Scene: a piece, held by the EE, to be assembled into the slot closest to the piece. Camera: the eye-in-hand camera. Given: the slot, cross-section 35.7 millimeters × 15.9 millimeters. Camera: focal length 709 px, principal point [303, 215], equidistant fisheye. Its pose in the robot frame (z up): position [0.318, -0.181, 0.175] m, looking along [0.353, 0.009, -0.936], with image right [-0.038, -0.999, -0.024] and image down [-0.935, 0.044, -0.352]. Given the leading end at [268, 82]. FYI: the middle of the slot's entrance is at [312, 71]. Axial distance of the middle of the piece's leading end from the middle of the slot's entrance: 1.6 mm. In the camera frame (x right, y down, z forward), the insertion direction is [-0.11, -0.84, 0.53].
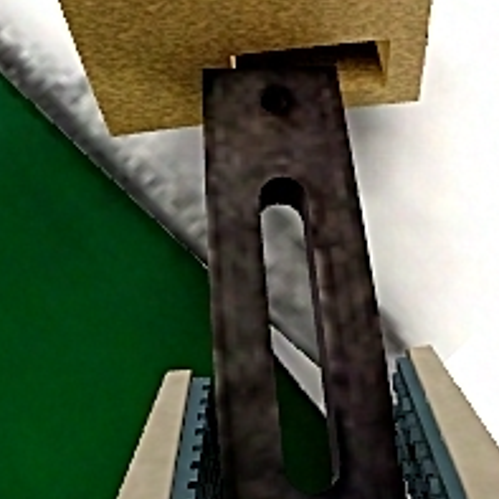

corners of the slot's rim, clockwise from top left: [230, 55], [390, 39], [386, 86], [238, 102]
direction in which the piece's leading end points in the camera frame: [-0.10, -0.86, 0.50]
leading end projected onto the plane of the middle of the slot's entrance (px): [267, 76]
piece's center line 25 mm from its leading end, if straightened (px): [278, 170]
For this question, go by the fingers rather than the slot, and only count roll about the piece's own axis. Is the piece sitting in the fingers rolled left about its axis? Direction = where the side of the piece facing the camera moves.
no
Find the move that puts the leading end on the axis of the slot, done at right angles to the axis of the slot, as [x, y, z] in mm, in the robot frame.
[0.9, -10.1, 0.1]
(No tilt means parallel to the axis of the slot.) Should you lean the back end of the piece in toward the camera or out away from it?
toward
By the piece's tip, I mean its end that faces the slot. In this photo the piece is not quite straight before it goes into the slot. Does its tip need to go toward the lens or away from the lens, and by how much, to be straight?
Away from the lens, 2°
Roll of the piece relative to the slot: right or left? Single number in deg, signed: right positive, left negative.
7
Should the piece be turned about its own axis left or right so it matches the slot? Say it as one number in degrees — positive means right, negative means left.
-7
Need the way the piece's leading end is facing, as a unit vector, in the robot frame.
[0.98, 0.07, -0.17]
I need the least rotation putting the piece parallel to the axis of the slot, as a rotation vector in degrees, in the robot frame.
[0, 2, 0]
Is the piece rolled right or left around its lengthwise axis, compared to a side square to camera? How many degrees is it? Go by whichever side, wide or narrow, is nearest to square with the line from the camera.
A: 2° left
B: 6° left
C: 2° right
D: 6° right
D
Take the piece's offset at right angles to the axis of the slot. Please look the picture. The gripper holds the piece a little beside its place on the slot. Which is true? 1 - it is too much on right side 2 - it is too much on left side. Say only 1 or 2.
2
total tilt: 2°
